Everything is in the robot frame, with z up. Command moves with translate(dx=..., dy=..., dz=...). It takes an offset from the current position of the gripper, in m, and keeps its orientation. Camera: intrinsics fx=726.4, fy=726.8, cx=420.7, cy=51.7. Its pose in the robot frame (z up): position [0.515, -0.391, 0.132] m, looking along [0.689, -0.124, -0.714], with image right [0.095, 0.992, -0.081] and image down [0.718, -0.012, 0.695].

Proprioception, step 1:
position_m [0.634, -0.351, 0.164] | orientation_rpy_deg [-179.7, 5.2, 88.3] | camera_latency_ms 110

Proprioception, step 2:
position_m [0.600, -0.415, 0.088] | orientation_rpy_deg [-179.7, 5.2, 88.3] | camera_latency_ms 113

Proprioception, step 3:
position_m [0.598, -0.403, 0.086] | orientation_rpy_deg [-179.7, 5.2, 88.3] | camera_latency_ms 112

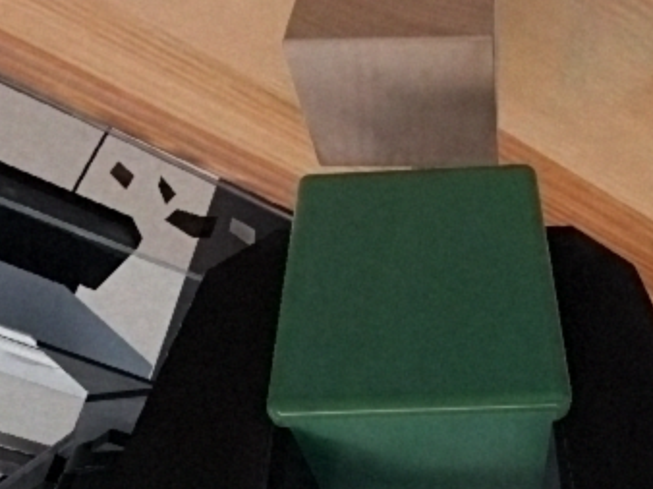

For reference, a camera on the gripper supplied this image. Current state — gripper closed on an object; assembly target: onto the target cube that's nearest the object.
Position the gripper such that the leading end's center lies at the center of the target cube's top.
translate(dx=-0.003, dy=-0.005, dz=-0.019)
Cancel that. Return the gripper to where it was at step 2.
translate(dx=0.002, dy=-0.012, dz=0.002)
